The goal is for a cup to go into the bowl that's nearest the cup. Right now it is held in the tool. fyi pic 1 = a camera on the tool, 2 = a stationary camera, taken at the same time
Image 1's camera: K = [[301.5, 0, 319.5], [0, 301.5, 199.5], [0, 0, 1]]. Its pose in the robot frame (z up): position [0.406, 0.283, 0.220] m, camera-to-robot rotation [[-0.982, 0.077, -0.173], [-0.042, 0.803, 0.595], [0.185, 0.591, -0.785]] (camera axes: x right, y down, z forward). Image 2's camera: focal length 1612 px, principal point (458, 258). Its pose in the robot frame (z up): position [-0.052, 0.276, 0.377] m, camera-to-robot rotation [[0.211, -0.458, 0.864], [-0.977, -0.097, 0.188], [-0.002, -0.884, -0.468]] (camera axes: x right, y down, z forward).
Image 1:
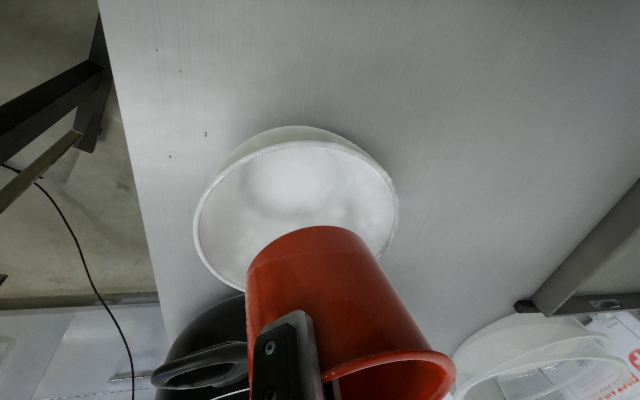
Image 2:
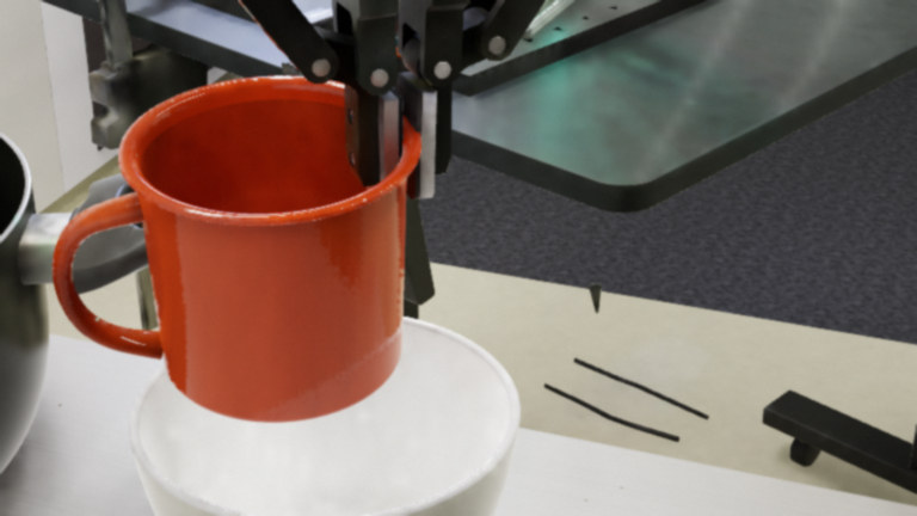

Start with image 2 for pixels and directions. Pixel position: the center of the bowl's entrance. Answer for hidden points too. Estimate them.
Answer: (326, 404)
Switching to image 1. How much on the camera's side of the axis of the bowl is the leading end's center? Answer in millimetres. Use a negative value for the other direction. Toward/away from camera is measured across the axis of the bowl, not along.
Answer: -13
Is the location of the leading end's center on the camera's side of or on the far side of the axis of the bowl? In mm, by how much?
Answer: 13 mm to the far side
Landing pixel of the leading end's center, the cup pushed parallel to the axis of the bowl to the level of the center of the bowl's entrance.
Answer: (305, 249)
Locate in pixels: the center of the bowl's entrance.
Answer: (302, 235)
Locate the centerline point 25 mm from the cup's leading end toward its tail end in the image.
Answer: (320, 306)
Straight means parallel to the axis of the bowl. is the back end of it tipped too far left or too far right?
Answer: right
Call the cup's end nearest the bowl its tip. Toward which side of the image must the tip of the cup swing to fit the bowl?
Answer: Right
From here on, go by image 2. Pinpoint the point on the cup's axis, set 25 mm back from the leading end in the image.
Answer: (279, 290)
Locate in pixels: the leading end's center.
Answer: (283, 353)
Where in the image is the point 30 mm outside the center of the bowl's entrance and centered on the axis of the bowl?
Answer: (322, 328)
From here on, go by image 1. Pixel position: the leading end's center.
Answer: (309, 272)
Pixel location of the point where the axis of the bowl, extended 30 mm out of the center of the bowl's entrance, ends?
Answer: (309, 272)
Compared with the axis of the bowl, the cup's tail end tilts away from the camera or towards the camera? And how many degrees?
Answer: 1.2 deg towards
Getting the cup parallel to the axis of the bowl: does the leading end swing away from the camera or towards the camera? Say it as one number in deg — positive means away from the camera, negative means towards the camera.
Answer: -1.2
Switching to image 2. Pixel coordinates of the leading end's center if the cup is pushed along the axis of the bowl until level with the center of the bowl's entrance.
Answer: (286, 403)
